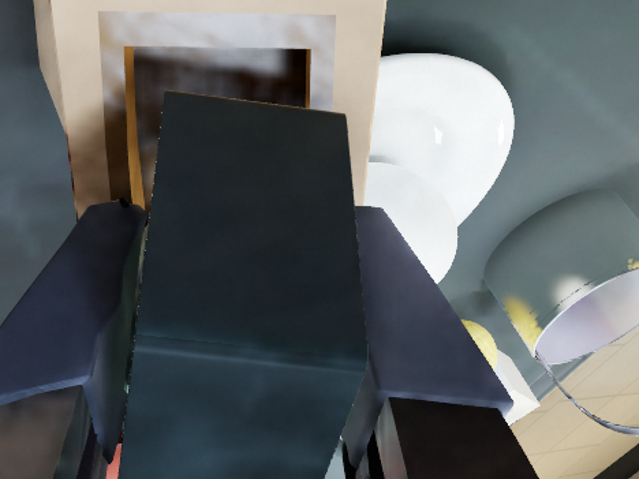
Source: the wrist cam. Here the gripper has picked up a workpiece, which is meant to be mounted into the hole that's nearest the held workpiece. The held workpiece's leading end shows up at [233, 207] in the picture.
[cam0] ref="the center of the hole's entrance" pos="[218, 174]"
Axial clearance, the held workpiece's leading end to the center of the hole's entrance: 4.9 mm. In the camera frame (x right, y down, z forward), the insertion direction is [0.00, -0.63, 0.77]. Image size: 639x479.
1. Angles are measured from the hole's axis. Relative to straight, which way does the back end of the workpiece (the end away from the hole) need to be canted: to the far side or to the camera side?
Camera side
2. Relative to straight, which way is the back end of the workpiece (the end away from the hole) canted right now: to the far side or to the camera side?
Far side
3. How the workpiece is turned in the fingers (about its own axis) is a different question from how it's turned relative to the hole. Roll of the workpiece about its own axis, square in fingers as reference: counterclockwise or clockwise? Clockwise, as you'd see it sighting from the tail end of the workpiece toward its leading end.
clockwise
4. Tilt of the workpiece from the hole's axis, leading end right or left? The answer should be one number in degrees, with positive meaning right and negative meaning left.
0
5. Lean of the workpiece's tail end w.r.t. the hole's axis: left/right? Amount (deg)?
0°
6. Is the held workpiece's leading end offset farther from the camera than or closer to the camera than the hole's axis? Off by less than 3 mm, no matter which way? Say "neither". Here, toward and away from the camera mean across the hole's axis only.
neither
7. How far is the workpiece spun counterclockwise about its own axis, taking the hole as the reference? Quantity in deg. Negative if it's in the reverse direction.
-8
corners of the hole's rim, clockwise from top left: [119, 45], [315, 48], [300, 280], [137, 278]
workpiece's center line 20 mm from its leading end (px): [229, 331]
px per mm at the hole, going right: 7.7
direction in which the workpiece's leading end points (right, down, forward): [0.01, -0.69, 0.73]
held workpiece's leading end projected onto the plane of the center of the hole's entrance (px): [234, 183]
